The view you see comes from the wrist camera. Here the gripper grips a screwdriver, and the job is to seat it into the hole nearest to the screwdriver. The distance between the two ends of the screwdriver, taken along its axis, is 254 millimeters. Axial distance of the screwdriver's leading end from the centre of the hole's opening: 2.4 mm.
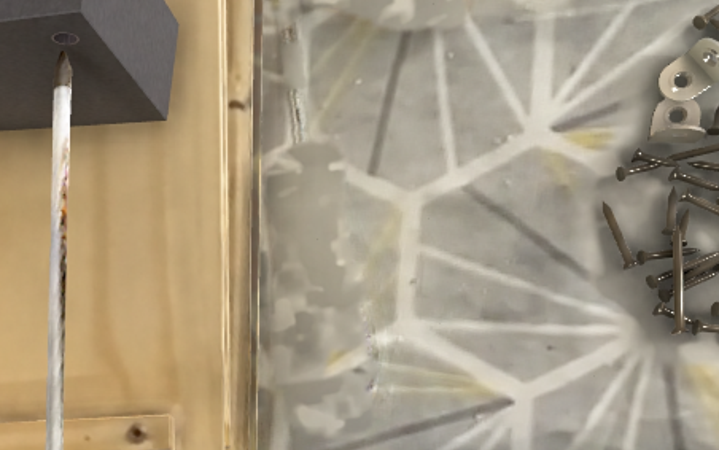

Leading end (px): (62, 52)
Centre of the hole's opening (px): (65, 38)
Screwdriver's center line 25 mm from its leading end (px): (63, 128)
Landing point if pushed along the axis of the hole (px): (63, 44)

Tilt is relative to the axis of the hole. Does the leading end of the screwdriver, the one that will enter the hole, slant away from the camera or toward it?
away

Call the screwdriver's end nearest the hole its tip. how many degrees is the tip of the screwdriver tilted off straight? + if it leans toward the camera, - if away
-15°

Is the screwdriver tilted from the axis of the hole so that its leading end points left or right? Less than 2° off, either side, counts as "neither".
Left

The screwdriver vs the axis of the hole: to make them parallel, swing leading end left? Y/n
No

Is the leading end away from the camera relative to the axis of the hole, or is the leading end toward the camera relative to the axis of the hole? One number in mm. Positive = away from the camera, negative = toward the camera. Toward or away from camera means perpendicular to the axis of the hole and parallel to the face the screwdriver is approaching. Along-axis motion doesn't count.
3.7
